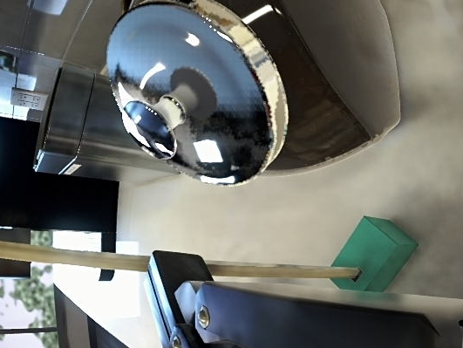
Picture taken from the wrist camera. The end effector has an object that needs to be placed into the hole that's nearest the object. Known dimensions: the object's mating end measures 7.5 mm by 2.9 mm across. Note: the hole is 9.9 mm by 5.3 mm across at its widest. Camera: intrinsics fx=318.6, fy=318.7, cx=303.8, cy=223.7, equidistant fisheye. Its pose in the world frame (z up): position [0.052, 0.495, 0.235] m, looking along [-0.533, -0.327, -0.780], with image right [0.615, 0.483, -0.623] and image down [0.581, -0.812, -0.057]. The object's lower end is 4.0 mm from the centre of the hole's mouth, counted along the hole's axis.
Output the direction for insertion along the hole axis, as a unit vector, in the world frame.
[0.00, 0.00, -1.00]
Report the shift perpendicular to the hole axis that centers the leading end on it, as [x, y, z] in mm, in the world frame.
[-0.4, -2.5, 0.0]
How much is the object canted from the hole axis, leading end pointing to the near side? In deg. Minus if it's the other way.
4
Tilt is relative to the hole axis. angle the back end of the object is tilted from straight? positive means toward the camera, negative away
-4°
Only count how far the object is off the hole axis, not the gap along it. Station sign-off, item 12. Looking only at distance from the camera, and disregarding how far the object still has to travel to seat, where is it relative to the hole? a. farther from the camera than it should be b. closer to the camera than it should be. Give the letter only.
b
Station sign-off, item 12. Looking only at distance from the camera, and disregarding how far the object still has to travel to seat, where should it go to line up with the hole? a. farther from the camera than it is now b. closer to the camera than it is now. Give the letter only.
a
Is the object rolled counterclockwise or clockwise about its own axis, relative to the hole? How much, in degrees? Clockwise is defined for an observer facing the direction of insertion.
counterclockwise, 1°
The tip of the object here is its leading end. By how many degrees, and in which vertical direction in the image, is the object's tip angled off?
5° down
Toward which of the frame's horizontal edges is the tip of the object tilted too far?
Toward the bottom edge
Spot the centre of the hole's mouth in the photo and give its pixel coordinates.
[356, 274]
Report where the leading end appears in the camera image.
[355, 273]
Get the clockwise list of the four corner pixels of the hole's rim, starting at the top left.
[357, 266], [362, 271], [355, 282], [349, 277]
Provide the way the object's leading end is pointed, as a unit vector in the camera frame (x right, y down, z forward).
[0.68, 0.12, 0.72]
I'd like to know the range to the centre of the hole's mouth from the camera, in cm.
22.0 cm
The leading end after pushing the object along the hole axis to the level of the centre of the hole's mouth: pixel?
[358, 272]
